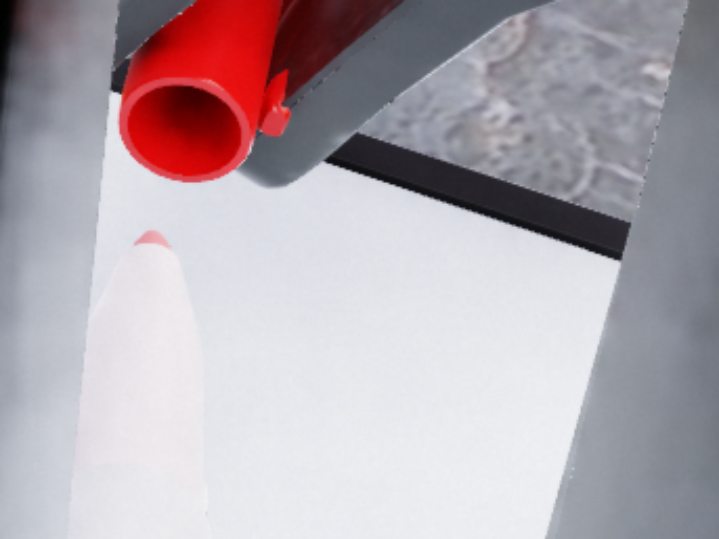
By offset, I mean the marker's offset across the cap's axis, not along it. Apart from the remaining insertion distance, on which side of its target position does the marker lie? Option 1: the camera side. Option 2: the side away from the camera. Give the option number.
1
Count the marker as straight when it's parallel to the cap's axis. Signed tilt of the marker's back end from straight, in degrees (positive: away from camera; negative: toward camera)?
-12°
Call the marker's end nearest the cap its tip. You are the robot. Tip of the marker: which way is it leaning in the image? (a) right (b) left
b
